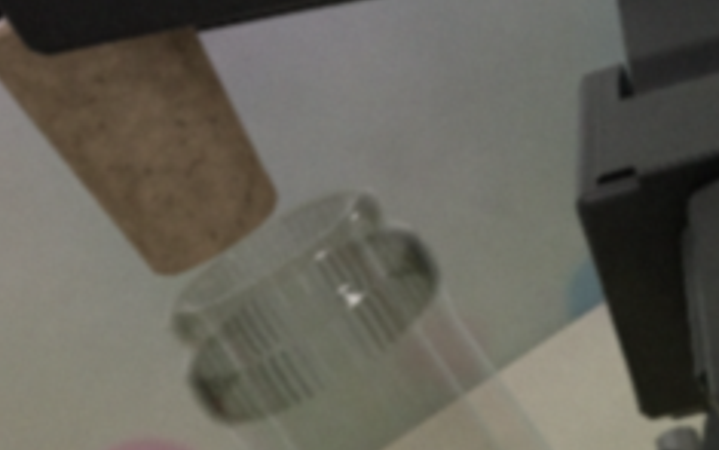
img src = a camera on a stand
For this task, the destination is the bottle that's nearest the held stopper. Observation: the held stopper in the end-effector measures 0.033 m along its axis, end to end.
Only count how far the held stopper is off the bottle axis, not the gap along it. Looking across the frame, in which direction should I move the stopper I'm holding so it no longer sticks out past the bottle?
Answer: To the right.

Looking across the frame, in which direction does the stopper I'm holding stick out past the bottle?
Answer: To the left.

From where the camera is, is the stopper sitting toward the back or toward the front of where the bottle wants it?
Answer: back

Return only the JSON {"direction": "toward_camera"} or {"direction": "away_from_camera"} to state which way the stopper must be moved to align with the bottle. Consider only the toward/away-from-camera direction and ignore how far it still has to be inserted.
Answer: {"direction": "toward_camera"}

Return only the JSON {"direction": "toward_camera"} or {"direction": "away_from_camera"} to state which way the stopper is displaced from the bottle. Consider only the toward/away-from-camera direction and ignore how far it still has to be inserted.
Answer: {"direction": "away_from_camera"}
